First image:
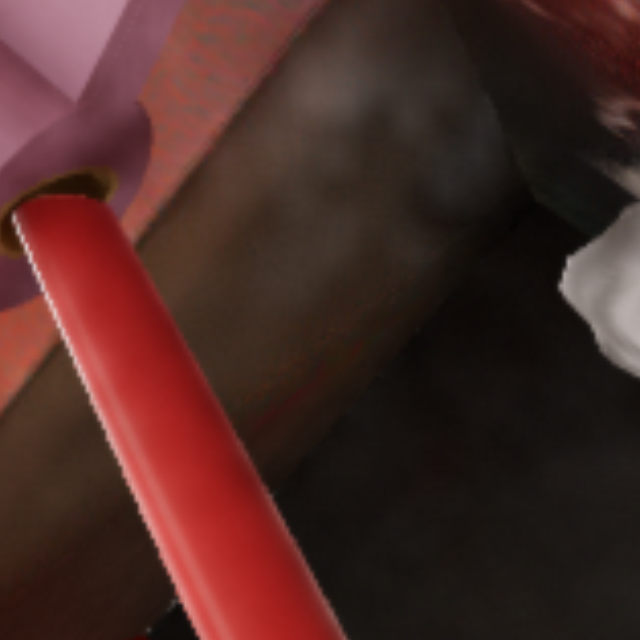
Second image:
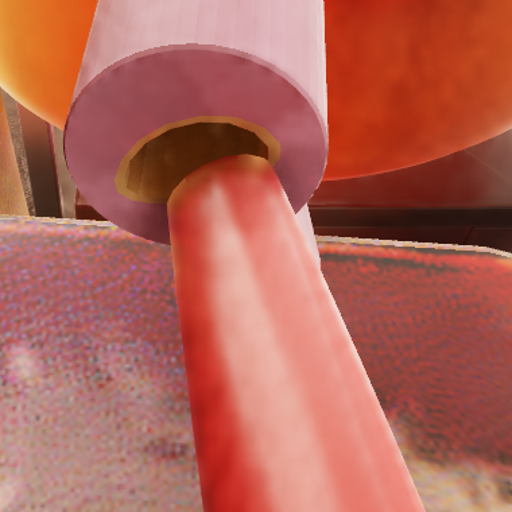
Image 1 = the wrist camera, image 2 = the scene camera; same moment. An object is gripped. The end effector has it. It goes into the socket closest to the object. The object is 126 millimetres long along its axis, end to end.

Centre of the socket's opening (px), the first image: (55, 212)
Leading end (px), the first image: (58, 209)
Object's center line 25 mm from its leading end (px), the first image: (146, 383)
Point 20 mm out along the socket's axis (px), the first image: (167, 316)
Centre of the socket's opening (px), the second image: (191, 162)
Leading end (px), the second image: (216, 181)
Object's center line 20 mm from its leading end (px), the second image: (239, 271)
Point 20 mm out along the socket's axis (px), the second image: (177, 282)
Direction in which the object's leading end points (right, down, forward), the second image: [0.00, -0.63, 0.78]
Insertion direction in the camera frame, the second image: [0.15, -0.81, 0.57]
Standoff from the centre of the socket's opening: 1.9 mm
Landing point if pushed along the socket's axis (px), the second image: (217, 170)
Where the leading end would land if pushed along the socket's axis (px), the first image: (47, 200)
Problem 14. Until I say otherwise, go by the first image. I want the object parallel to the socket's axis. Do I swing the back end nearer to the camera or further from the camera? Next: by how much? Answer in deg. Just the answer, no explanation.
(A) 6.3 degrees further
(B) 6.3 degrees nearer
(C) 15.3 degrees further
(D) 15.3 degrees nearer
A
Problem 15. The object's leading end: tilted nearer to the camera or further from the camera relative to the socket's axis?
Further
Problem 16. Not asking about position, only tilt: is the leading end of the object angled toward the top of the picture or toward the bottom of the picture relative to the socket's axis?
Up
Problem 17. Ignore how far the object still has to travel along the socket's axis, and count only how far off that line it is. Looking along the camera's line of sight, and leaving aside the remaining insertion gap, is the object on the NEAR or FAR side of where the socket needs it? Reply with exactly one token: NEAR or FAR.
NEAR
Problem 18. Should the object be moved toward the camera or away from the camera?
away from the camera
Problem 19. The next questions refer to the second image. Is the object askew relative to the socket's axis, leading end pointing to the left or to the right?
Left
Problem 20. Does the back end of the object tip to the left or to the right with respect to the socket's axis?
Right
